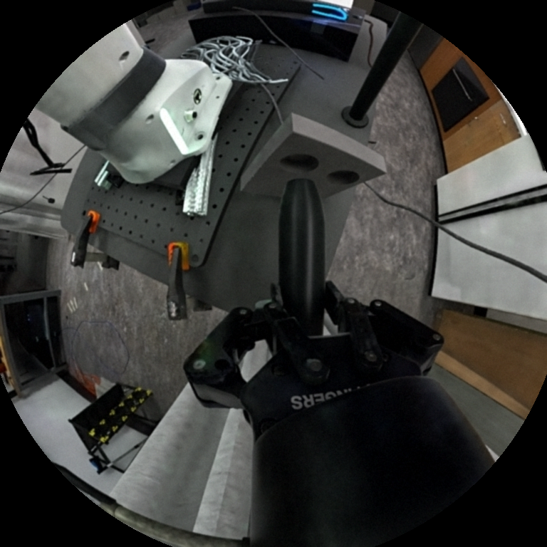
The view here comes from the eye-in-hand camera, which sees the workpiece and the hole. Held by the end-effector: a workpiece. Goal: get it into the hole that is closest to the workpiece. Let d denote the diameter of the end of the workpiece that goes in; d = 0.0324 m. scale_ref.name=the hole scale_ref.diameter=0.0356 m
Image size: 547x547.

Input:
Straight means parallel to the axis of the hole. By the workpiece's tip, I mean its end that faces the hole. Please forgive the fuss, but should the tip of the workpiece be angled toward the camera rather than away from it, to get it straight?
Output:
No
